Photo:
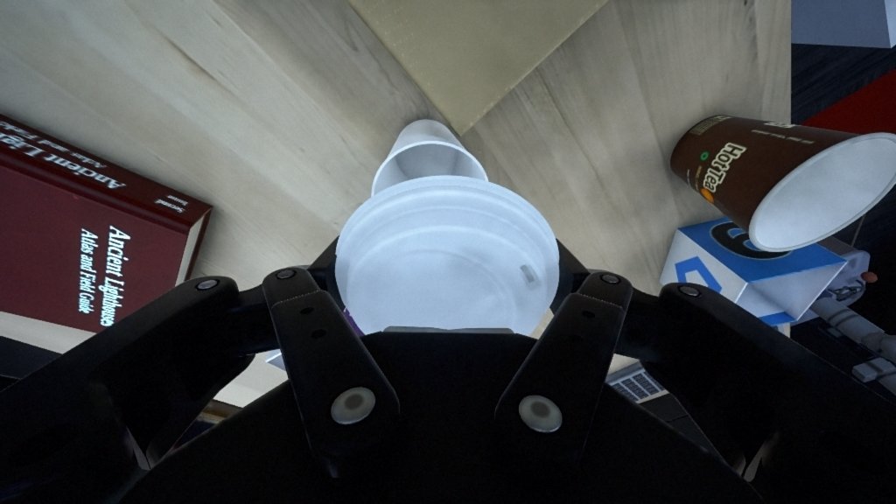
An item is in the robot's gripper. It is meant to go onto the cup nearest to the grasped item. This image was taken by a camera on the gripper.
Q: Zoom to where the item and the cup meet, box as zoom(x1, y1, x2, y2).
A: zoom(220, 0, 680, 460)
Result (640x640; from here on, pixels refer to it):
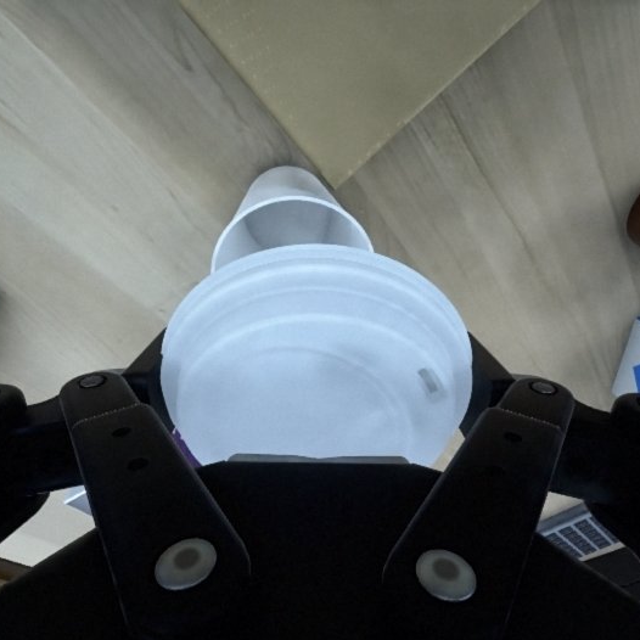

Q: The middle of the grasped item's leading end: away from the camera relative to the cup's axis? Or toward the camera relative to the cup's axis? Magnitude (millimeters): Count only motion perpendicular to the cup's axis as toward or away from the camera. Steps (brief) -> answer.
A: Leading end at (316, 388), cup at (295, 279)
Gap along the axis ≈ 88.3 mm
Pushed straight on, it lands at (298, 252)
Its miss has a component of 26.7 px toward the camera
Scale that way ≈ 2.01 px/mm
Offset = 26.7 / 2.01 = 13.3 mm
=> toward, 13.3 mm

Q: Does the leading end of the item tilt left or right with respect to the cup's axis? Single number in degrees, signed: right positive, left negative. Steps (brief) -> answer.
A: Leading end at (316, 388)
10 mm back along its center line: (316, 415)
If it were straight, that would be at (319, 415)
The difference has a component of 3.9 px left
At about 3.93 px/mm, that's 3.9 / 3.93 = 1.0 mm
Its tail end leans asin(1.0 / 10) = 6° that way, so its leading end points right
=> 6

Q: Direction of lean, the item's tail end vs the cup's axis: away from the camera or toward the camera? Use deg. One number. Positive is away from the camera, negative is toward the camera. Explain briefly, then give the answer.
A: If it were straight, the item would be seen about 44° from end-on
It's seen about 43° from end-on
Its tail end leans 44 - 43 = 1° toward the camera, so its leading end points away from the camera
=> -1
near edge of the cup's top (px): (284, 195)
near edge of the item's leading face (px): (301, 243)
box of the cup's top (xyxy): [210, 195, 376, 344]
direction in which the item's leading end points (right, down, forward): [0.01, -0.61, 0.79]
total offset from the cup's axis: 13.6 mm
